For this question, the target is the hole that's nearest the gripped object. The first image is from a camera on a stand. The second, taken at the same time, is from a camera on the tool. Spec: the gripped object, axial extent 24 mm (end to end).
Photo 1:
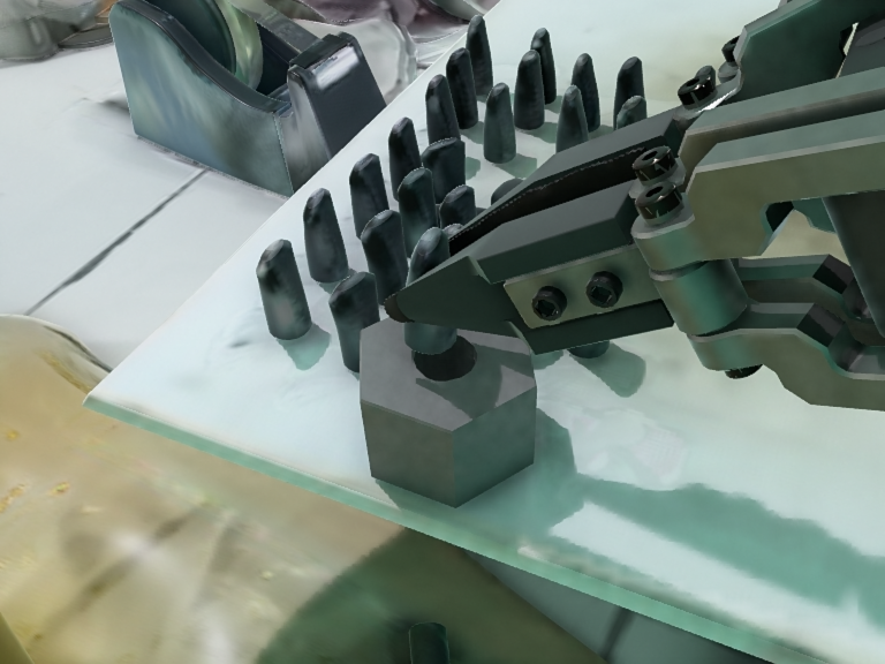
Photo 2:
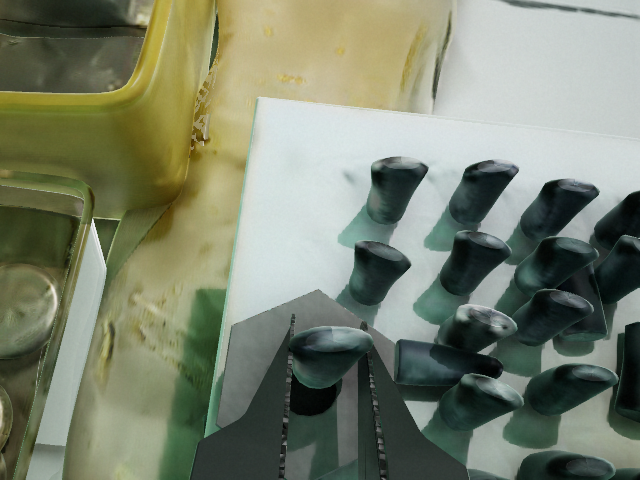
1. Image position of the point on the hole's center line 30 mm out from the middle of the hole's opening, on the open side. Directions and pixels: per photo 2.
(315, 357)
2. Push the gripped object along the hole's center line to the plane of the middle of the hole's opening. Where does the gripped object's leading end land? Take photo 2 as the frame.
(317, 363)
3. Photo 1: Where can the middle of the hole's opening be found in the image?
(445, 356)
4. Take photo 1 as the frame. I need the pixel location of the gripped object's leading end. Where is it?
(430, 337)
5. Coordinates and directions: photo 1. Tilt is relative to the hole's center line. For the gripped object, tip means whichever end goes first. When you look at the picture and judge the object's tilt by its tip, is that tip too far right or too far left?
The tip is too far left.
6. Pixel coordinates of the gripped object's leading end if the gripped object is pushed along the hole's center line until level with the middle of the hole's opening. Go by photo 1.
(430, 346)
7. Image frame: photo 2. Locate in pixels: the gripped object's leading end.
(317, 361)
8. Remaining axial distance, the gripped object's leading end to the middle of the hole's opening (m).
0.0027 m
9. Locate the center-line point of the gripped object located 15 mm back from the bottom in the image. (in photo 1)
(430, 280)
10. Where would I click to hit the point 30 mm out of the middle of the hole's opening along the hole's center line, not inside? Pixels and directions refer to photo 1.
(438, 241)
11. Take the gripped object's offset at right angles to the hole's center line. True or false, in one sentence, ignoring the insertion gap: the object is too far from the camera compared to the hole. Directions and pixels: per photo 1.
True, it is too far from the camera.
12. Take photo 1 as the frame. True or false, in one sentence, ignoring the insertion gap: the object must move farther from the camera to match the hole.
False, it must not move farther from the camera.
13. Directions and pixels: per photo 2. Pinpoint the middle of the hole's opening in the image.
(308, 382)
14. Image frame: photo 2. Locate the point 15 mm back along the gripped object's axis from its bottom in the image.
(326, 350)
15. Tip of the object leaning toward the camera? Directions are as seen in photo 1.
Yes
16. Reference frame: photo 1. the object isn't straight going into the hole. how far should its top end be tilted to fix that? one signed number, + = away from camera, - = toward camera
-1.8°
